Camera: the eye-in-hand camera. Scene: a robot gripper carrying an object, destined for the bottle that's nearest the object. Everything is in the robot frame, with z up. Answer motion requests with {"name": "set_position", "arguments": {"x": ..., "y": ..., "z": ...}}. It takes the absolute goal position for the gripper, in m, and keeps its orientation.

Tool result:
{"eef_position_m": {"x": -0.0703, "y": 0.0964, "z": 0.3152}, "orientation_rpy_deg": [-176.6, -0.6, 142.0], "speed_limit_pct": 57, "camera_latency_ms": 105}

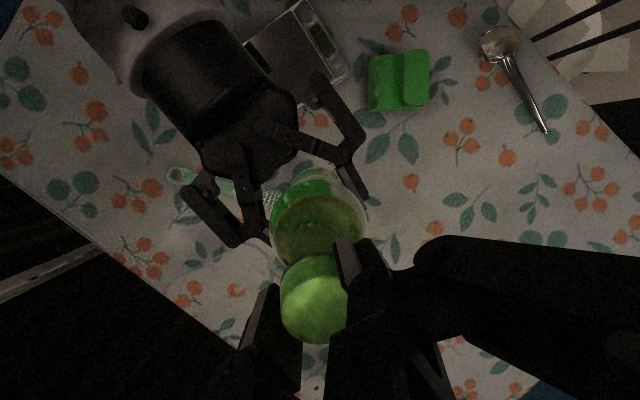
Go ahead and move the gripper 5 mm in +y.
{"name": "set_position", "arguments": {"x": -0.0703, "y": 0.1014, "z": 0.3152}}
